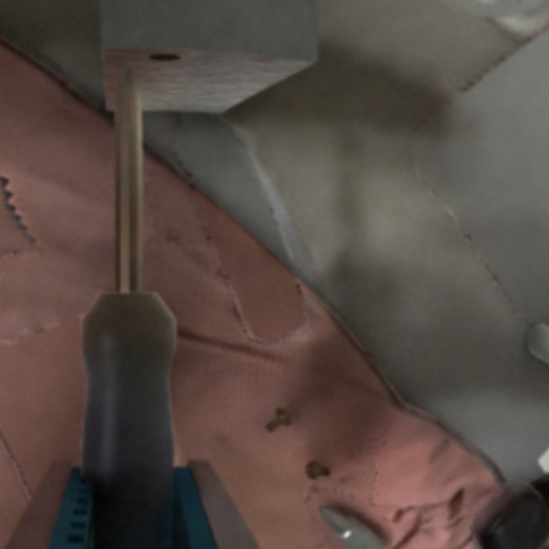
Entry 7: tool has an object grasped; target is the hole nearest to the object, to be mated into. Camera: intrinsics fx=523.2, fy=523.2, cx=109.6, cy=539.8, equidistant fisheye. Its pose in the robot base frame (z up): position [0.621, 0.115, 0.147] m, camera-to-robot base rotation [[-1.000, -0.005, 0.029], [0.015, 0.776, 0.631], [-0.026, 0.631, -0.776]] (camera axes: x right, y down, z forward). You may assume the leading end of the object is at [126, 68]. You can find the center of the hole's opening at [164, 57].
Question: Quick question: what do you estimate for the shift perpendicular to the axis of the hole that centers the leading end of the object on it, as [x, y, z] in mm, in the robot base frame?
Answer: [-5.5, -0.1, 0.1]
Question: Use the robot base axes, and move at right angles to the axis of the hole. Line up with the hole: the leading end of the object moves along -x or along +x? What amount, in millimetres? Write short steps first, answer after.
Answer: Move right ≈ 5.5 mm, along [-1.00, -0.02, 0.04]
Move to the far side ≈ 0.2 mm, along [-0.04, 0.00, -1.00]
x: 5.5 × -1.0 + 0.2 × -0.04 = -5.5 mm
So: 5.5 mm -x
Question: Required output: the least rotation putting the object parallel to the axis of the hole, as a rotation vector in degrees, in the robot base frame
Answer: [-11, 0, 1]
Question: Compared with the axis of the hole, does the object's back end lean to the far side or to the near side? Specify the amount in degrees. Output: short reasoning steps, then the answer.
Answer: If it were straight, the object would be seen about 77° from end-on
It's seen about 66° from end-on
Its back end leans 77 - 66 = 11° to the near side, so its leading end points to the far side
So: 11° to the near side
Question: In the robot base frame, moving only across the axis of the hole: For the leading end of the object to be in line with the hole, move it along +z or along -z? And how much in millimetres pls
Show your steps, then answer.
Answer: Move right ≈ 5.5 mm, along [-1.00, -0.02, 0.04]
Move to the far side ≈ 0.2 mm, along [-0.04, 0.00, -1.00]
z: 5.5 × 0.04 + 0.2 × -1.0 = 0.0 mm
So: 0.0 mm
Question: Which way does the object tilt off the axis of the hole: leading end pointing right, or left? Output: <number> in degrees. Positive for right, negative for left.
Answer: 1
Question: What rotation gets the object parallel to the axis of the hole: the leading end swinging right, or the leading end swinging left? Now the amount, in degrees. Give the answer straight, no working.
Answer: 1° left
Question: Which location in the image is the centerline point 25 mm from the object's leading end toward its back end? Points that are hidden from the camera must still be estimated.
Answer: [129, 219]
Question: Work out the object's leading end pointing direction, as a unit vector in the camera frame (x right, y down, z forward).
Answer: [-0.01, -0.88, -0.47]
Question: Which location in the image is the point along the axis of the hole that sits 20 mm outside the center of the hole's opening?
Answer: [167, 178]
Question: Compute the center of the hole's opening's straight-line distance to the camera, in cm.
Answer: 8.8 cm
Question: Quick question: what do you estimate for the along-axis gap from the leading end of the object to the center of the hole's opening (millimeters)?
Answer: 1.8
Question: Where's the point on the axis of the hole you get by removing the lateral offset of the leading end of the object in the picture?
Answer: [165, 68]
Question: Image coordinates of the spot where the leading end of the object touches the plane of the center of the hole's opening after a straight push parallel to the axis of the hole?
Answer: [126, 57]
